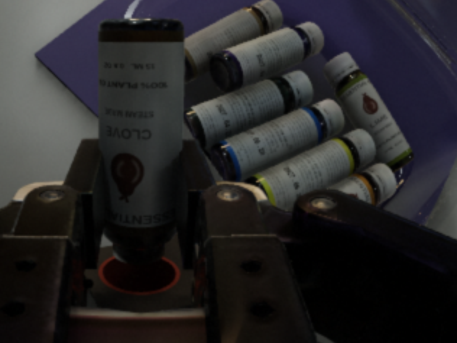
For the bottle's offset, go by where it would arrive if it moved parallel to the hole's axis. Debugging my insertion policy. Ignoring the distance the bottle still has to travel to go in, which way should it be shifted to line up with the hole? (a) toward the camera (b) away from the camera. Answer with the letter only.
b

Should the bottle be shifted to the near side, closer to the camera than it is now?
No
